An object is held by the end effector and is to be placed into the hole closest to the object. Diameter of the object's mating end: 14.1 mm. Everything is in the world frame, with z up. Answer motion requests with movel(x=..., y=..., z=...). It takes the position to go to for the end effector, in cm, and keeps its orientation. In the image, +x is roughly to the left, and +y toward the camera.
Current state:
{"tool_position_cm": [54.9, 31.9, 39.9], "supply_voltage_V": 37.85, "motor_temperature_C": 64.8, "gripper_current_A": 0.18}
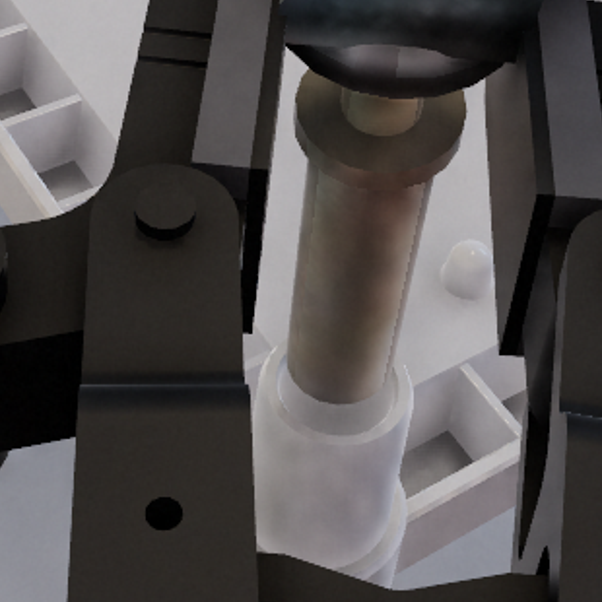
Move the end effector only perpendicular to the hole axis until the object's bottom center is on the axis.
movel(x=54.9, y=31.9, z=39.9)

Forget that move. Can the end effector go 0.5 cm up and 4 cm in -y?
movel(x=54.9, y=27.9, z=40.4)
